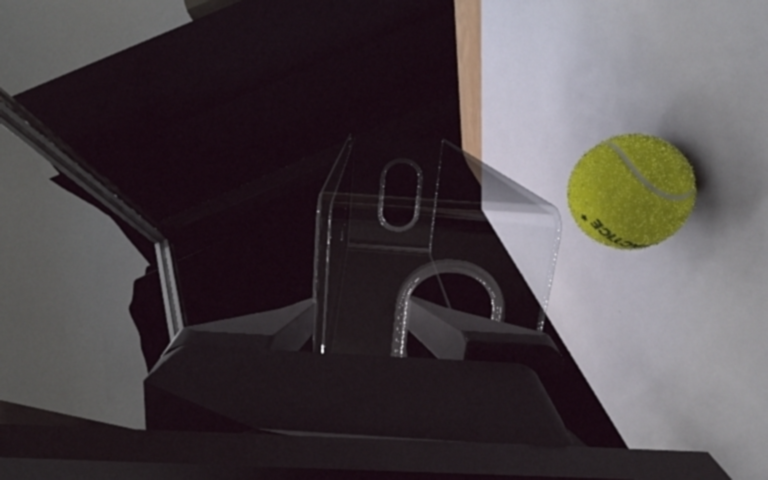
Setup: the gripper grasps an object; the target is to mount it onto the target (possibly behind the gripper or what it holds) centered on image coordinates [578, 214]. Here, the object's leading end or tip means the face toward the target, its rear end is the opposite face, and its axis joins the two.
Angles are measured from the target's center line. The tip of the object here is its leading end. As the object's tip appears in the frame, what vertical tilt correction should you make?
Tip tilted up
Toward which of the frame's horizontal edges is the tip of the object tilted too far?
Toward the bottom edge
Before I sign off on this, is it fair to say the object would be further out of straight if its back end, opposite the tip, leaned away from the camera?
No
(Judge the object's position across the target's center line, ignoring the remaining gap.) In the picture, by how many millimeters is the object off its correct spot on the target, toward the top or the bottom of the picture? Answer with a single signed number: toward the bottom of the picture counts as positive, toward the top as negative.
-11.3 mm
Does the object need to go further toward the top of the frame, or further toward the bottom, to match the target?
Further toward the bottom
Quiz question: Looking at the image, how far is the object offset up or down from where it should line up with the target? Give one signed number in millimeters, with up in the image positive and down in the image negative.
+11.3 mm
